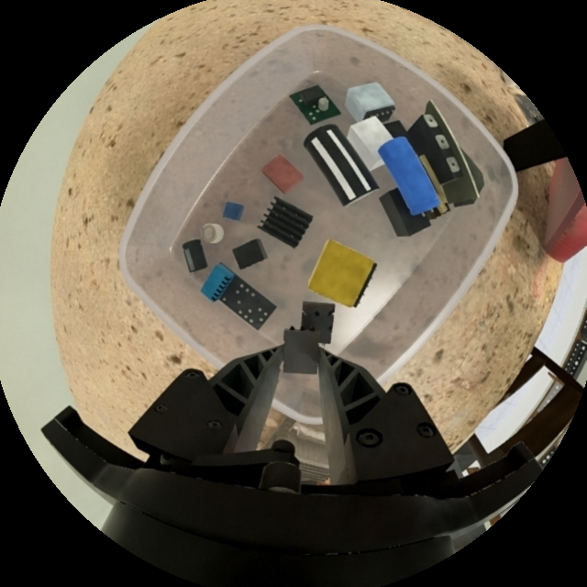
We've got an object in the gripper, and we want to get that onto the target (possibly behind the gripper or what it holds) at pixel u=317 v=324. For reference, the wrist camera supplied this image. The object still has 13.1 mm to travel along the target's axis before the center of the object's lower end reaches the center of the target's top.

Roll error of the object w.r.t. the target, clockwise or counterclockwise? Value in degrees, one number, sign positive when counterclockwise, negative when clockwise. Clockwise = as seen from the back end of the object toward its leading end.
2
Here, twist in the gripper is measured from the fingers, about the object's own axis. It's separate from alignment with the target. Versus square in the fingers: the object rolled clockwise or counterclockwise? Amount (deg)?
Counterclockwise, 1 deg
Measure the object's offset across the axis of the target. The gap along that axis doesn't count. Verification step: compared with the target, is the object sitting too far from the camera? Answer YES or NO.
YES
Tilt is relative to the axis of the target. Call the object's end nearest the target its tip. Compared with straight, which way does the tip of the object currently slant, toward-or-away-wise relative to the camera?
Away from the camera
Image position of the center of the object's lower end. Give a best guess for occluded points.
(301, 350)
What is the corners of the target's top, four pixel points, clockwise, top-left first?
(302, 302), (335, 305), (330, 344), (299, 341)
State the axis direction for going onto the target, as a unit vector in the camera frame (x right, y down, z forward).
[0.10, -0.24, 0.97]
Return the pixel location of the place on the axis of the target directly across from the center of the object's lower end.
(317, 333)
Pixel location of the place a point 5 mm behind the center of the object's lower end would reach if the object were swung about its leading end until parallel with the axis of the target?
(300, 354)
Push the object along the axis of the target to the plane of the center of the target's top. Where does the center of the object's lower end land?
(302, 340)
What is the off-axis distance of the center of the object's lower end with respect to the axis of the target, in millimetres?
14.0 mm
